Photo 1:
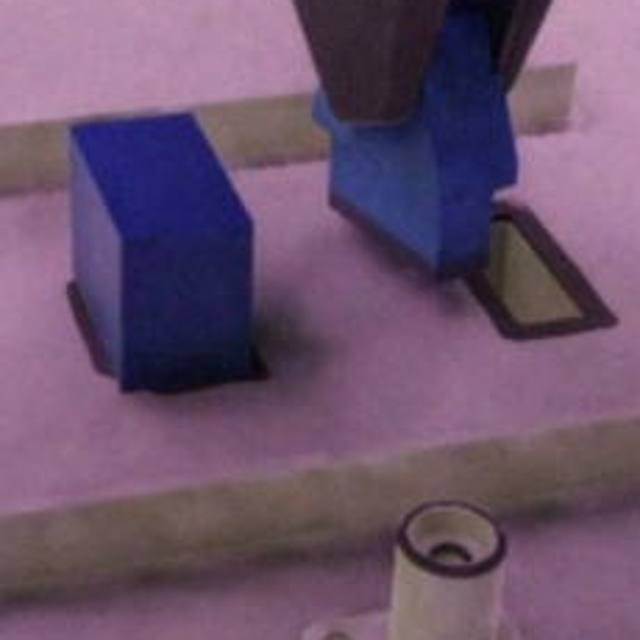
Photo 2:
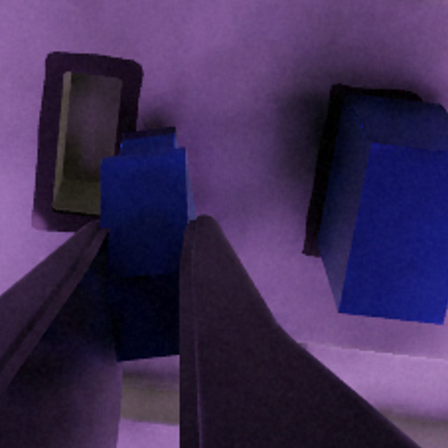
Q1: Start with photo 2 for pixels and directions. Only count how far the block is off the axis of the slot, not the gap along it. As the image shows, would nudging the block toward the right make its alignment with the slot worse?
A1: Yes
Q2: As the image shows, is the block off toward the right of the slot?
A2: Yes
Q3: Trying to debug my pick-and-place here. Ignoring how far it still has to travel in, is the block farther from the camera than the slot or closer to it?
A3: Farther
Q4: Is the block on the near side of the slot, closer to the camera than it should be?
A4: No
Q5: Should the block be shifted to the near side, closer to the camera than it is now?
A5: Yes
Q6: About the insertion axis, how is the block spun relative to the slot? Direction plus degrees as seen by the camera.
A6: CCW 16°
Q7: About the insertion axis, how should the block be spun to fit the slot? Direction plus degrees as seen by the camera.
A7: CW 16°
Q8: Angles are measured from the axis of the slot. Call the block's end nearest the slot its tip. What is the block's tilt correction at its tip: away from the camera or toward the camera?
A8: The tip needs 2° away from the camera.
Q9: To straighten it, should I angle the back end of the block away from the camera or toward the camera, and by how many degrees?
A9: Toward the camera, 2 degrees
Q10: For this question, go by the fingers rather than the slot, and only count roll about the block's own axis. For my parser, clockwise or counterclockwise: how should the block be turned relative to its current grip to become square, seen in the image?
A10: clockwise
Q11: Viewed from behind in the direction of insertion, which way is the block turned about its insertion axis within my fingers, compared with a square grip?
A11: Anticlockwise
